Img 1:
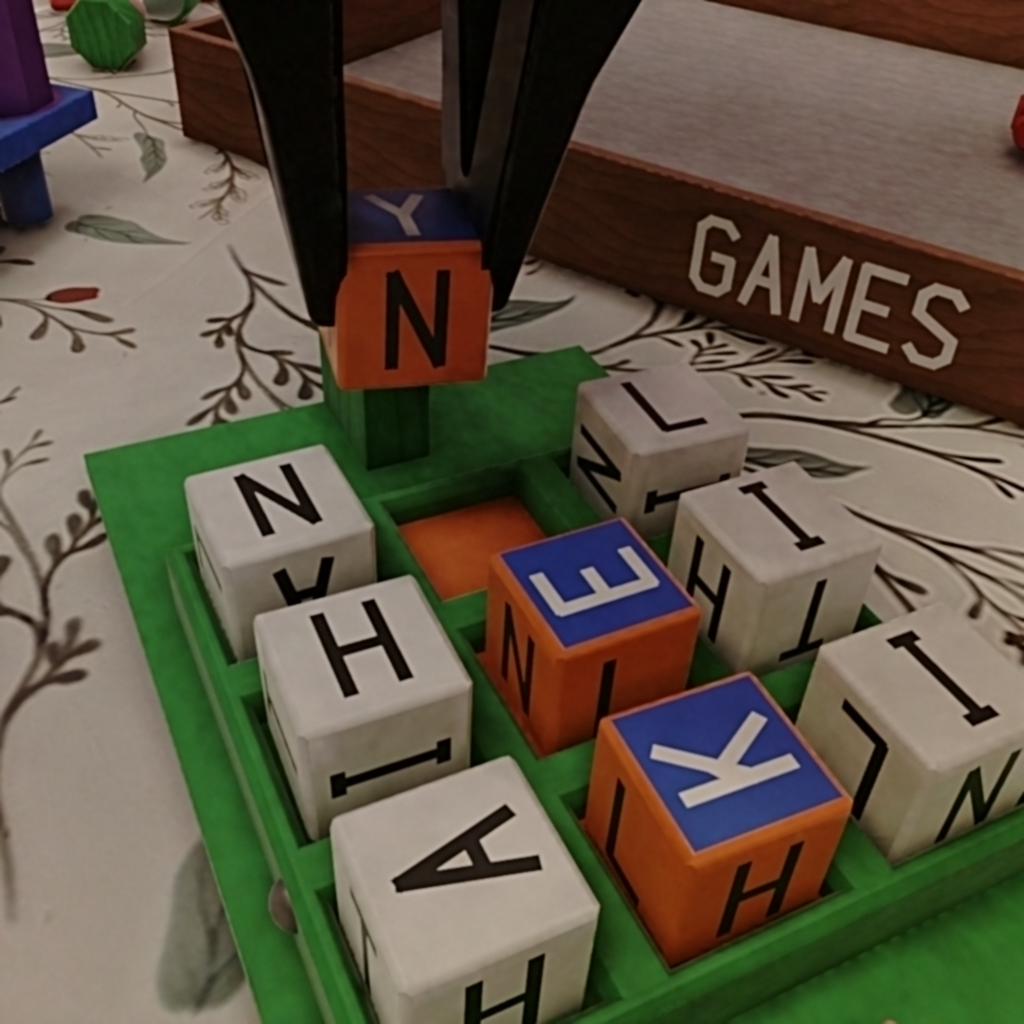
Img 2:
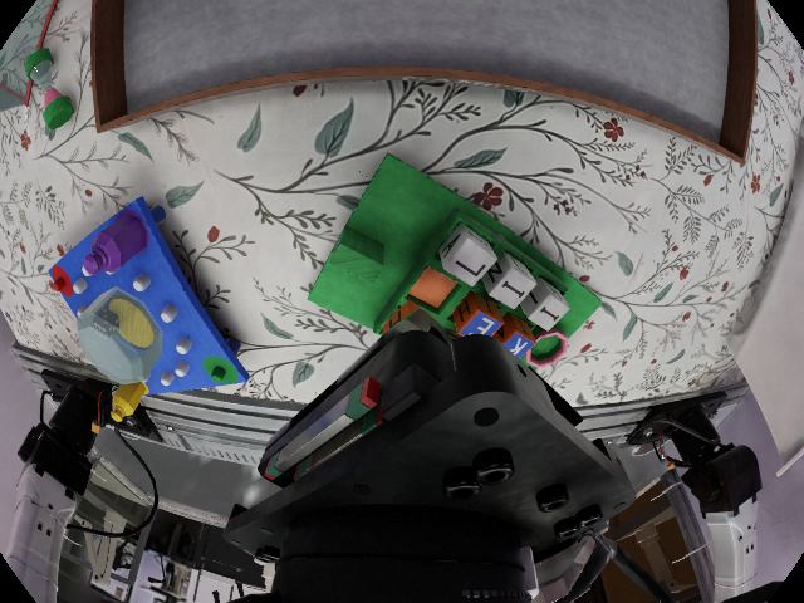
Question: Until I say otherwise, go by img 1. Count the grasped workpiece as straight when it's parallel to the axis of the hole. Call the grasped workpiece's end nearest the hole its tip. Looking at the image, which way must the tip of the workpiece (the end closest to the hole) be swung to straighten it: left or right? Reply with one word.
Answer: right
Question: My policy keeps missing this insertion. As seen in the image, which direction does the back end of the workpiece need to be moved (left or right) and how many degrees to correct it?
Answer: Left, 2 degrees
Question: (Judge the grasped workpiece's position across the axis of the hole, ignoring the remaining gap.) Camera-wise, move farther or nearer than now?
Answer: Nearer
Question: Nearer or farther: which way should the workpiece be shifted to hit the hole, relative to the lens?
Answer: Nearer
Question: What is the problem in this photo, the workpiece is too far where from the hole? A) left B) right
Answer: A
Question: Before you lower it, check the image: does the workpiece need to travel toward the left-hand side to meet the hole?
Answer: No
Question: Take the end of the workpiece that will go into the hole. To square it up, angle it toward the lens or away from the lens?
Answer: Away from the lens
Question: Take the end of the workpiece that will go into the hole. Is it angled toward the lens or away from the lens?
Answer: Toward the lens
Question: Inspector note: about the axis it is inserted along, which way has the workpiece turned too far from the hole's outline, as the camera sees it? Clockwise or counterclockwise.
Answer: clockwise
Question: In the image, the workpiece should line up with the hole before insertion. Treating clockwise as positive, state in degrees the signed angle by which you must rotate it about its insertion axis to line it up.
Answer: -10°
